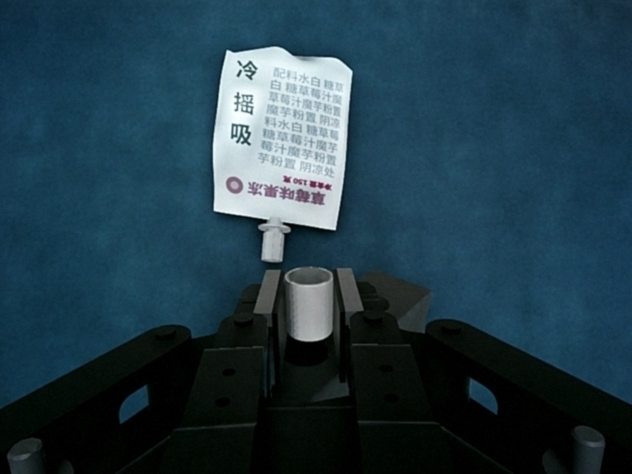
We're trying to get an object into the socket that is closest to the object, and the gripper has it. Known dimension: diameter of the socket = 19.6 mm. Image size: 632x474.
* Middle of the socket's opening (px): [302, 349]
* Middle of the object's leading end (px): [309, 330]
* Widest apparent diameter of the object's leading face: 45 px
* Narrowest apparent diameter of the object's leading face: 23 px
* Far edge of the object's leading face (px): [311, 319]
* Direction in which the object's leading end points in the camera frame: [0.01, 0.95, 0.32]
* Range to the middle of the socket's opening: 17.5 cm
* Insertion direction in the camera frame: [-0.12, 0.93, 0.34]
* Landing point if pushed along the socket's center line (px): [305, 360]
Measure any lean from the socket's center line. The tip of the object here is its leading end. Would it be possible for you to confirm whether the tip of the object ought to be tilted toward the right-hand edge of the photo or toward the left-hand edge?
It ought to be tilted toward the left-hand edge.
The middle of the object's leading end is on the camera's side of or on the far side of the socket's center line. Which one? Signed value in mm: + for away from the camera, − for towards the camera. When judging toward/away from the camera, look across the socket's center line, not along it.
-6
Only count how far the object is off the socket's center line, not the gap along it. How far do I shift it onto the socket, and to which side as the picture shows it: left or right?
2 mm to the left
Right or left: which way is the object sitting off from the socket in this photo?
right
